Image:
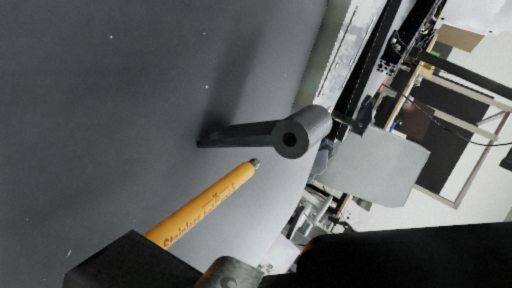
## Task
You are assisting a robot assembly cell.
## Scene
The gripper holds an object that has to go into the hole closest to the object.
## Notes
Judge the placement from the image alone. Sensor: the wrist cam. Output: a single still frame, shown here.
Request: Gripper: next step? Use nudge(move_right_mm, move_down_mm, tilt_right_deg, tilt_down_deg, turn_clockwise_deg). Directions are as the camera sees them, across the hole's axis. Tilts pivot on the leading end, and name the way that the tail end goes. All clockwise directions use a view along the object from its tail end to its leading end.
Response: nudge(6.7, -5.2, -6, 3, 0)
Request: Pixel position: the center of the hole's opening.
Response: [289, 139]
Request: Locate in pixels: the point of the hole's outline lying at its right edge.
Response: [296, 140]
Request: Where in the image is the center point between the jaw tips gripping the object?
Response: [92, 275]
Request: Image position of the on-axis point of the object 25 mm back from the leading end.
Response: [235, 178]
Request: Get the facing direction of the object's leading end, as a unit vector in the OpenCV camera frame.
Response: [0.36, -0.24, 0.90]
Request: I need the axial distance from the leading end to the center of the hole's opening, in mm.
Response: 28.3
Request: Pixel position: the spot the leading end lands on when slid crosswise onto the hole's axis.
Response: [267, 155]
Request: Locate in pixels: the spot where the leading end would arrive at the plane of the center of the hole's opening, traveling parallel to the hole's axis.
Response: [278, 146]
